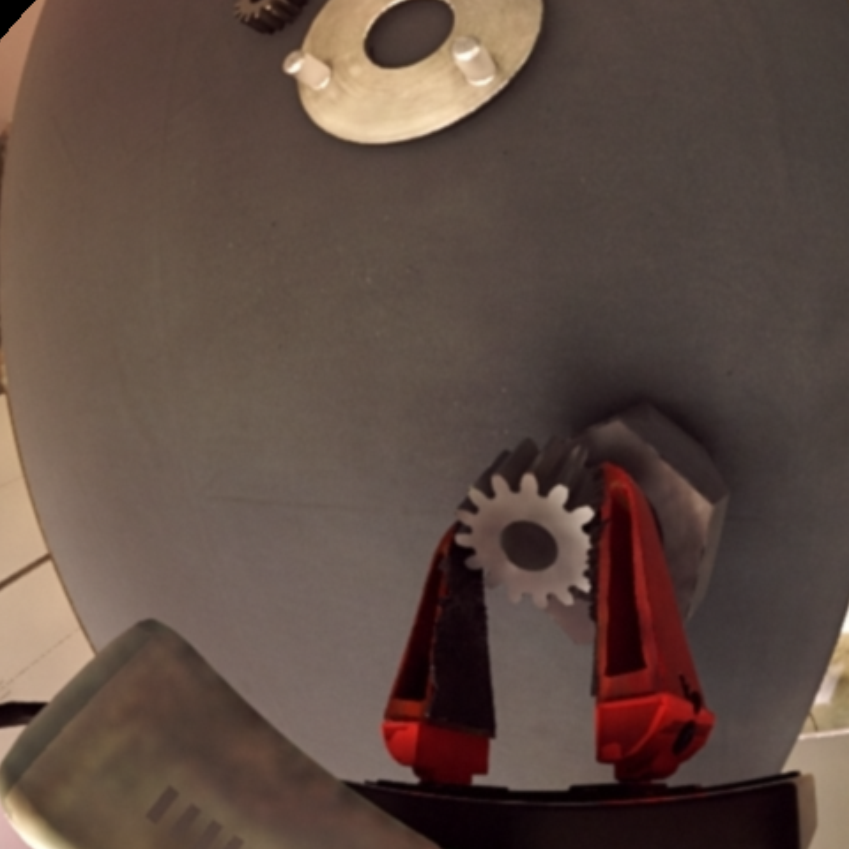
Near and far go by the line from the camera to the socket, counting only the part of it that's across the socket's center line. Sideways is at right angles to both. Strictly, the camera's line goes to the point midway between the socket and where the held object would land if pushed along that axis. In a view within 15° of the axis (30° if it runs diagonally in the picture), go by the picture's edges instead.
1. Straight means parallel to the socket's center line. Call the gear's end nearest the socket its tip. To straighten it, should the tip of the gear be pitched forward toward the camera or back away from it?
The tip should be pitched forward toward the camera.
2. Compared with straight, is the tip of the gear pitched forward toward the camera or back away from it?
The tip is pitched back away from the camera.
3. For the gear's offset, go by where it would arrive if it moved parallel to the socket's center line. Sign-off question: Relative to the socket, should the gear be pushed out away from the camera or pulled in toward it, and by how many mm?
In toward the camera, 4 mm
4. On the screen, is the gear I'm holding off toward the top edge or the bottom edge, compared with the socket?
top
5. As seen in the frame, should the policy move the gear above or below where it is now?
Below
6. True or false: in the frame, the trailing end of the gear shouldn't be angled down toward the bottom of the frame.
True
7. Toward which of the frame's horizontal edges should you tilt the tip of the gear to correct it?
Toward the bottom edge
